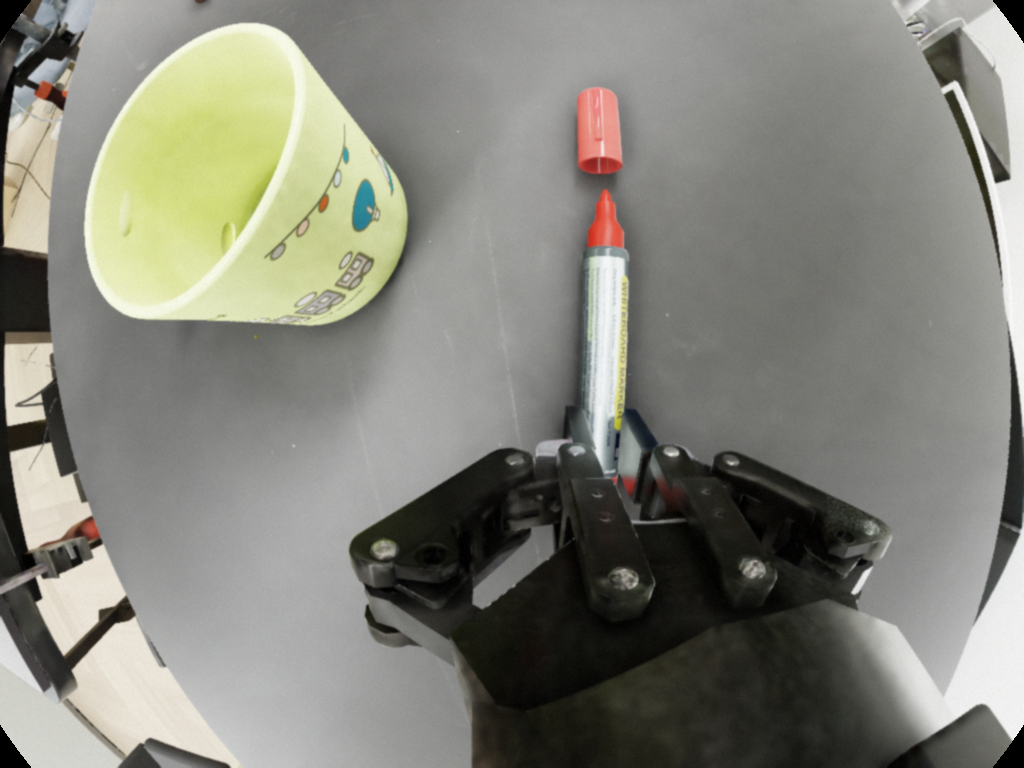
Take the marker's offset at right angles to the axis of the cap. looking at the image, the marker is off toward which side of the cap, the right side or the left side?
the right side
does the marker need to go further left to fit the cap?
yes
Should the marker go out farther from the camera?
No
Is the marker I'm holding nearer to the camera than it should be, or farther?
It's farther than it should be.
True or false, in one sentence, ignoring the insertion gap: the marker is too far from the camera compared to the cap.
True, it is too far from the camera.
